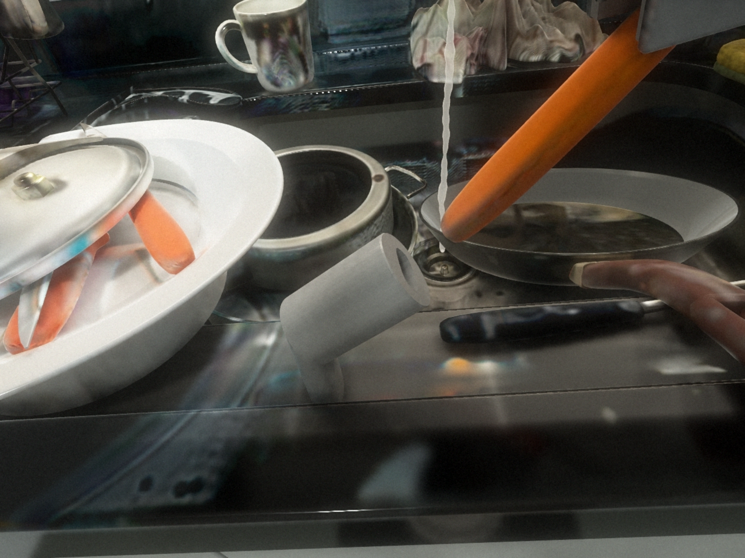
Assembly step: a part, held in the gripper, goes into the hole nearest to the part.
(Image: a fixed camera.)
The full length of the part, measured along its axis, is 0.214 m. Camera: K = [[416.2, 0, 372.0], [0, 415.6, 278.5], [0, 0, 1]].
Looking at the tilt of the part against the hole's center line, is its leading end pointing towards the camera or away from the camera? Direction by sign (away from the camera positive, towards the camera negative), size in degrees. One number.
10
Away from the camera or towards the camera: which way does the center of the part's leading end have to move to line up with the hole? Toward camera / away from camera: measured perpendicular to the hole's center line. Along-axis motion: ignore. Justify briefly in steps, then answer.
Leading end at (447,234), hole at (406,268)
Gap along the axis ≈ 17.5 mm
Pushed straight in, it lands at (405,260)
Its miss has a component of 3.0 px away from the camera
Scale that way ≈ 0.81 px/mm
Offset = 3.0 / 0.81 = 3.7 mm
So: Towards
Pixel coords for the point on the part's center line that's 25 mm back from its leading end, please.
(501,179)
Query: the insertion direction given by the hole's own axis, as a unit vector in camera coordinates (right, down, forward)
[-0.79, 0.49, 0.37]
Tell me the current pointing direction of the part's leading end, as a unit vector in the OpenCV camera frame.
[-0.59, 0.62, 0.51]
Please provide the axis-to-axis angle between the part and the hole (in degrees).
16
